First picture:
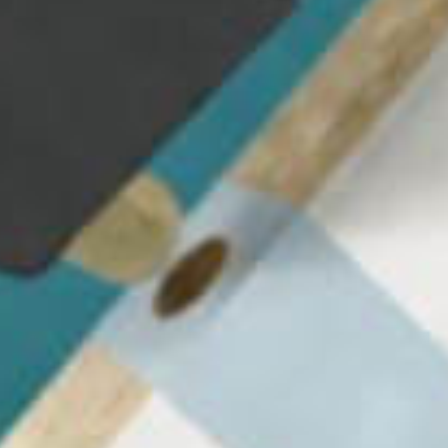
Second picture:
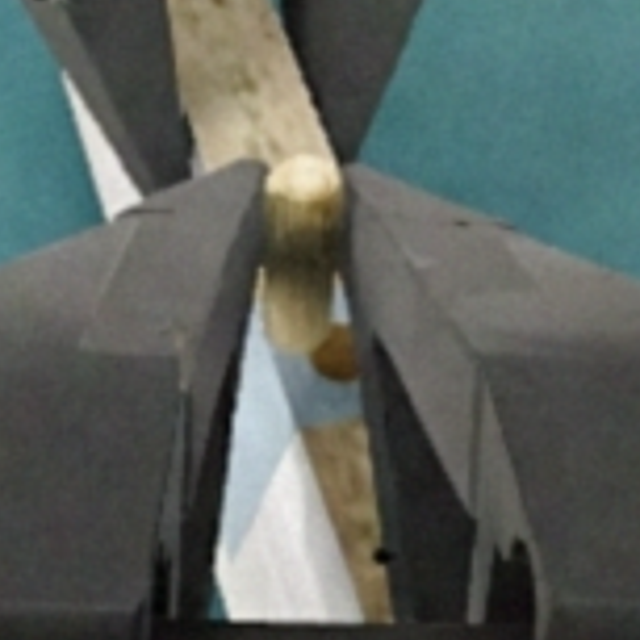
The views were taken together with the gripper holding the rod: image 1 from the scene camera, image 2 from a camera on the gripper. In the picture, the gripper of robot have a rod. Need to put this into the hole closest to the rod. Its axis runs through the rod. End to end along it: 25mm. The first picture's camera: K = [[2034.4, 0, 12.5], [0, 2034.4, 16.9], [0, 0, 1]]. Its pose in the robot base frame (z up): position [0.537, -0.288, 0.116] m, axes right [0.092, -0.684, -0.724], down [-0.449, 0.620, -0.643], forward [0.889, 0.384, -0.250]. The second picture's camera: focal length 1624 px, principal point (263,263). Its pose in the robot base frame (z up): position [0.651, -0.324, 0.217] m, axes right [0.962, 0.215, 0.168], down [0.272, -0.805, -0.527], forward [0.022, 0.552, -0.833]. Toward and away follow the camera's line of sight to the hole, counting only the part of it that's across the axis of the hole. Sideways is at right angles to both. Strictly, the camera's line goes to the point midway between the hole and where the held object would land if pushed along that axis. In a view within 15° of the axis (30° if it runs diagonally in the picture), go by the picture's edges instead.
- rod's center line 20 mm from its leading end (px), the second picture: (303,210)
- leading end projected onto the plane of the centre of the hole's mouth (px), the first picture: (219,300)
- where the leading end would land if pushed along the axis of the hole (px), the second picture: (284,360)
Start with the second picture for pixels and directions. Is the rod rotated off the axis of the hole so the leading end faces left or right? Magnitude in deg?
right, 10°
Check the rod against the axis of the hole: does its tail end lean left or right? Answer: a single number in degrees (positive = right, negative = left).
-10
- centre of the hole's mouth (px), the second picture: (339,352)
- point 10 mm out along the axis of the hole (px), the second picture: (358,309)
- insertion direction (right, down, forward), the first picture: [0.72, 0.64, 0.25]
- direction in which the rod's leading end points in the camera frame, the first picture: [0.80, 0.49, 0.35]
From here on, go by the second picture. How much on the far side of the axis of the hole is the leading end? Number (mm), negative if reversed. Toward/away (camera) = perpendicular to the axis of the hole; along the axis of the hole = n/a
-3.8
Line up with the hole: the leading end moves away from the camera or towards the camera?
away
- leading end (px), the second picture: (295,331)
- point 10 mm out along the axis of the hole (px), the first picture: (96,196)
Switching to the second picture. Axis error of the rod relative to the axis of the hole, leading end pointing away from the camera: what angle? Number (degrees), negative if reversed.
-5
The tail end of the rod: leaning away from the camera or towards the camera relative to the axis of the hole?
away
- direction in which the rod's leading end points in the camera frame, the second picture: [-0.03, 0.65, 0.76]
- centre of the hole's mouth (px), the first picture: (190,277)
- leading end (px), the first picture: (153,243)
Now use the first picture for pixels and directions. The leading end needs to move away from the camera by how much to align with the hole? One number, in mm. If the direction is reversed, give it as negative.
6.7
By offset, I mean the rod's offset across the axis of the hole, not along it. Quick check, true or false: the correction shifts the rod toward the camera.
False
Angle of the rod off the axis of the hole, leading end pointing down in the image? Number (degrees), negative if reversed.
-10
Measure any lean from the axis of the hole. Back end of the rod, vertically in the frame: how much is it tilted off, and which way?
10°, down
